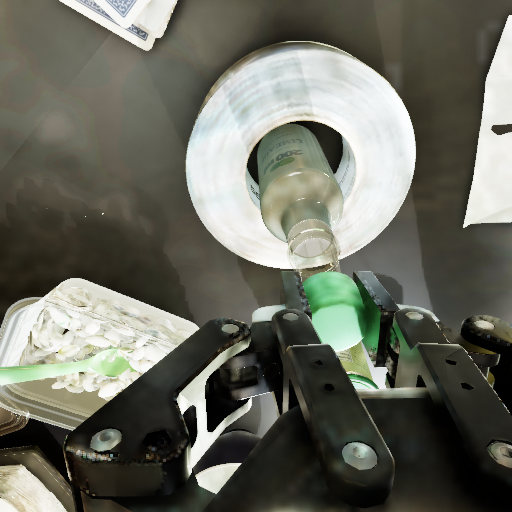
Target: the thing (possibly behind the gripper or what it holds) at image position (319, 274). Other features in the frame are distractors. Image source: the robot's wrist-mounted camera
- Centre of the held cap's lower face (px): (326, 297)
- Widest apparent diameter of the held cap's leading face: 64 px
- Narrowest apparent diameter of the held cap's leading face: 49 px
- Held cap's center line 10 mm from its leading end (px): (331, 313)
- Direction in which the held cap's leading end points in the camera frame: [-0.03, -0.53, 0.85]
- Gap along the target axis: 19.9 mm
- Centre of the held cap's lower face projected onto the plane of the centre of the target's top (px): (319, 268)
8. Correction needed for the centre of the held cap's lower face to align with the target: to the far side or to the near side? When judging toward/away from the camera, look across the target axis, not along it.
Far side
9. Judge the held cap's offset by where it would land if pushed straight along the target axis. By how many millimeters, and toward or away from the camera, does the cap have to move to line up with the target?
3.2 mm away from the camera.
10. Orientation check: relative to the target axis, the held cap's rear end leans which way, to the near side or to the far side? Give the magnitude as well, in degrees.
Near side, 0.8 degrees
